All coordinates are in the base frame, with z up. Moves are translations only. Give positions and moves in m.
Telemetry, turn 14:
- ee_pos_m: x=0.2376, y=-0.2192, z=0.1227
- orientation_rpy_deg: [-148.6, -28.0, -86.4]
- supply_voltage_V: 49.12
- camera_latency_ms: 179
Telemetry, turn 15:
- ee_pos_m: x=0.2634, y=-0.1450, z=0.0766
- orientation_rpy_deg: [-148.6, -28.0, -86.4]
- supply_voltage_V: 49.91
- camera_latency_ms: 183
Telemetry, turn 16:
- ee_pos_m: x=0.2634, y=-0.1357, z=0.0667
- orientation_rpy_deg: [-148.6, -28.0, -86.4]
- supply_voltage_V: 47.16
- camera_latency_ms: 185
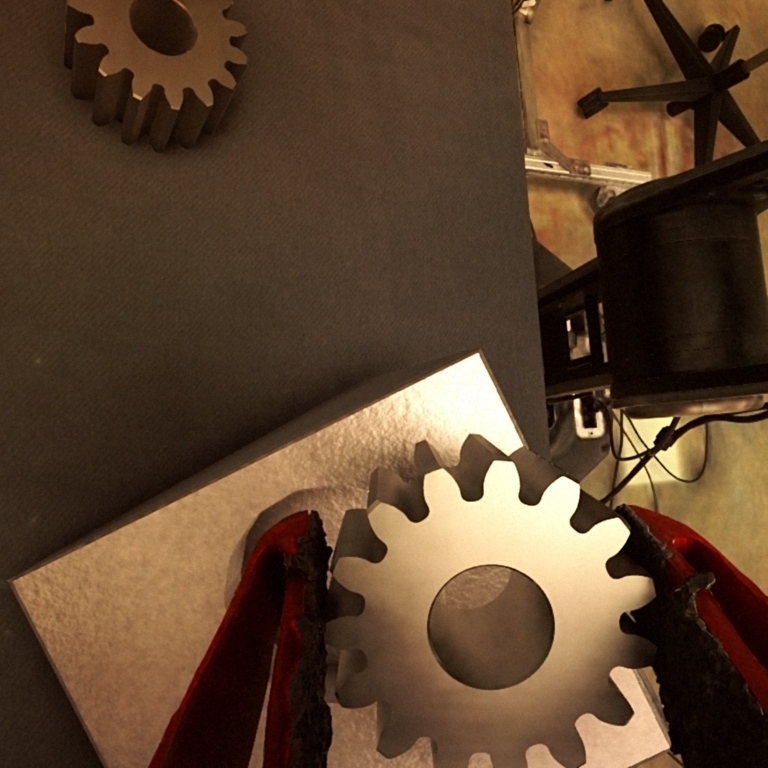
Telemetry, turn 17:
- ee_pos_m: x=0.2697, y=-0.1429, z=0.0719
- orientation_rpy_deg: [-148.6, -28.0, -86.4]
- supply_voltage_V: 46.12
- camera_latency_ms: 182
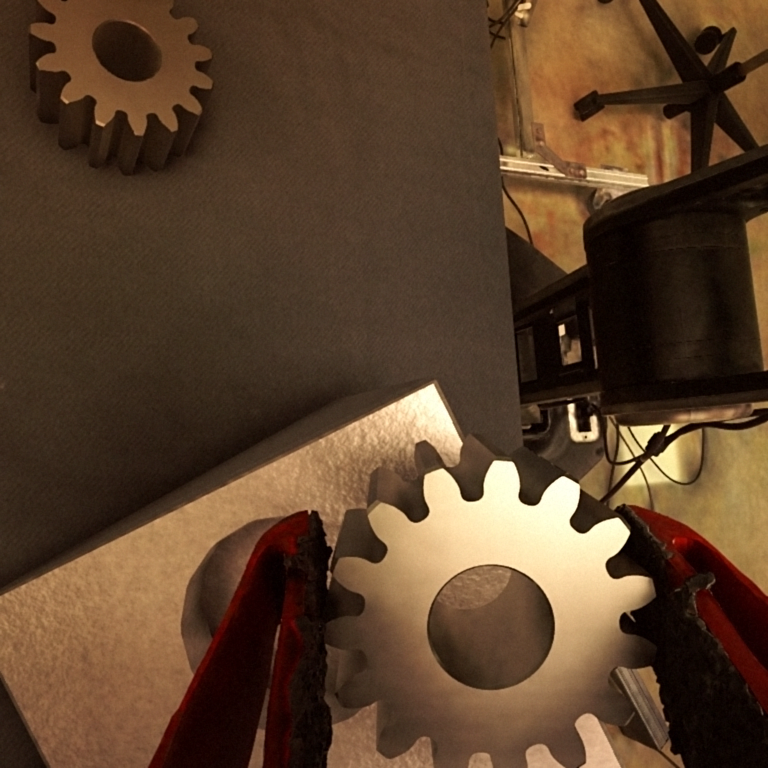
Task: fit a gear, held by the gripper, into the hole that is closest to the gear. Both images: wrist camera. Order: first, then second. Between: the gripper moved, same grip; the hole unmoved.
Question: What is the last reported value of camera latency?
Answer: 182 ms

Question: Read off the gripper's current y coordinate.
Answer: -0.1429 m

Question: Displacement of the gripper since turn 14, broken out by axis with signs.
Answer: x=0.0321, y=0.0763, z=-0.0508
